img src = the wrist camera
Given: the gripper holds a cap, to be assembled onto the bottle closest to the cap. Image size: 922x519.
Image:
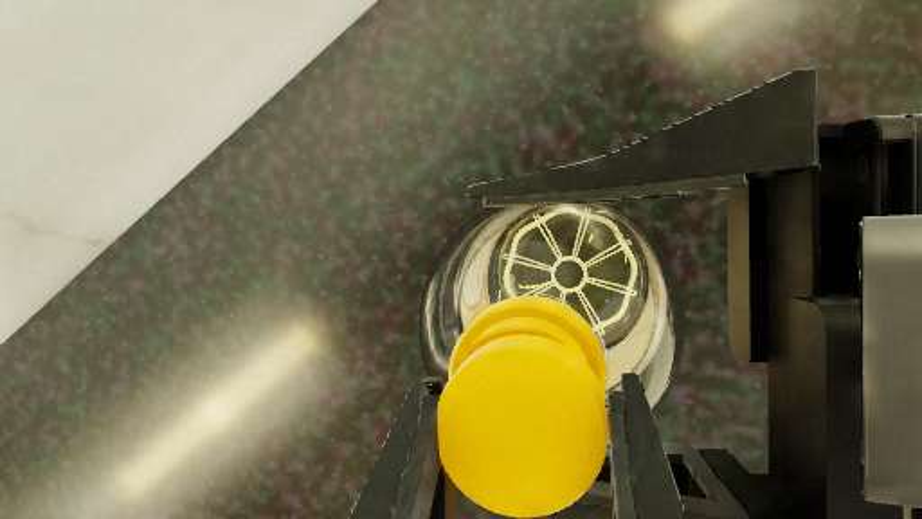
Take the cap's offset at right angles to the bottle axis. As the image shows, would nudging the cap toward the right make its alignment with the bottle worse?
Yes
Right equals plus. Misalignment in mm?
2.2 mm
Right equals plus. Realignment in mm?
-2.2 mm
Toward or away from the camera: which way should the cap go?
Toward the camera
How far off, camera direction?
2.7 mm too far from the camera.
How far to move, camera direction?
2.7 mm toward the camera.
